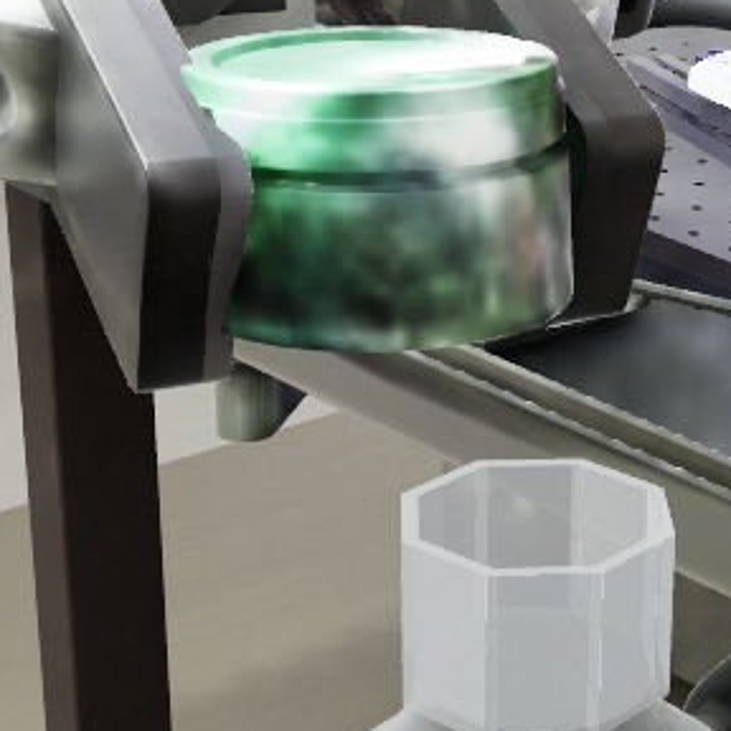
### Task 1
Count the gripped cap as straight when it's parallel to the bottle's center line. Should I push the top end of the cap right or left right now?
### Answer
Right
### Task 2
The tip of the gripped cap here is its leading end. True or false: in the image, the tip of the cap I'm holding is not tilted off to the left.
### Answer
True
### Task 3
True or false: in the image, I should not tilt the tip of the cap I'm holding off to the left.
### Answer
False
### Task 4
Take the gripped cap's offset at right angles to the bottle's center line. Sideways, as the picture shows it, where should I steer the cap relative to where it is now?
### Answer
Further right
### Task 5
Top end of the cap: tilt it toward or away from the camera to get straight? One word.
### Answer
toward
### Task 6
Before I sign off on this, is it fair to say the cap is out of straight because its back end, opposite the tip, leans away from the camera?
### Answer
Yes
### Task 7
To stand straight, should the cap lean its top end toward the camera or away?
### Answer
toward
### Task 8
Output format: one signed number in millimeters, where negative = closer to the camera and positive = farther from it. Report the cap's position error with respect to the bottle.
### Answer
-6.2
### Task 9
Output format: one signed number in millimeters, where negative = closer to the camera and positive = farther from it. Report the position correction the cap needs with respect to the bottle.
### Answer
6.2
